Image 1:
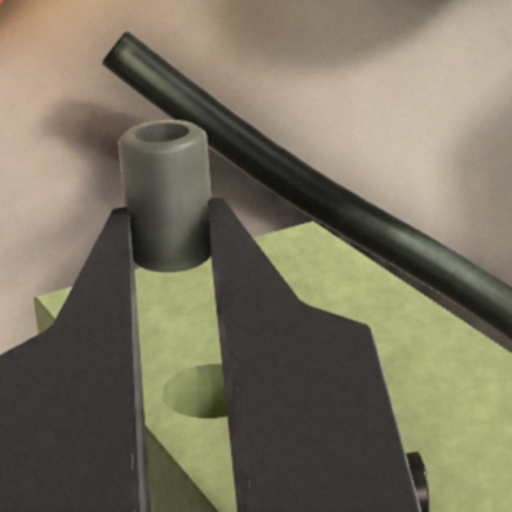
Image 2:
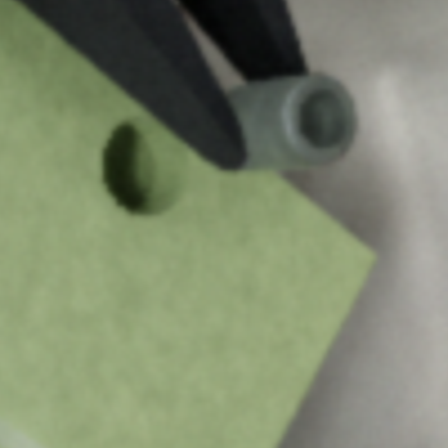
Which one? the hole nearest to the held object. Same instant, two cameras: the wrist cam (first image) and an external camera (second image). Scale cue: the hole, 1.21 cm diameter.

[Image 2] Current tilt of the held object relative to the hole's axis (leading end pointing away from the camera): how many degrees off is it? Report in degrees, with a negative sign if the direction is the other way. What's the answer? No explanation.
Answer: -1
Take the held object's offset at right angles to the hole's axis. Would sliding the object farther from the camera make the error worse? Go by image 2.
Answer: Yes
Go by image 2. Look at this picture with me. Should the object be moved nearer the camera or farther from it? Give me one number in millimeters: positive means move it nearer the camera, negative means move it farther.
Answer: +2 mm
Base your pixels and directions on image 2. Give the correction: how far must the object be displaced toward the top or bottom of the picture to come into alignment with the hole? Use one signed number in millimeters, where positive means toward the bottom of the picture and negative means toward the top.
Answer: +3 mm
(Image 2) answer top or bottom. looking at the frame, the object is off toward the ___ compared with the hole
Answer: top
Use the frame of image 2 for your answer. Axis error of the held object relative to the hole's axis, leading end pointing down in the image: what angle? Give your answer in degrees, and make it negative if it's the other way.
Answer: -1
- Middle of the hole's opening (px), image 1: (212, 390)
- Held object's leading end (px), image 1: (172, 256)
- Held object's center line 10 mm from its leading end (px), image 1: (165, 173)
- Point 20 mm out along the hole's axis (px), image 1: (201, 236)
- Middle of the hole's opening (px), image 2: (146, 165)
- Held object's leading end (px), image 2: (243, 128)
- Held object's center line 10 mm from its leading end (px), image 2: (296, 122)
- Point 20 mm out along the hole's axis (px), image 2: (235, 157)
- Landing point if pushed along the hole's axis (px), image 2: (160, 138)
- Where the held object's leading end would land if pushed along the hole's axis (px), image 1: (185, 400)
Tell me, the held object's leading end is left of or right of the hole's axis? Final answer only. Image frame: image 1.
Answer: Left
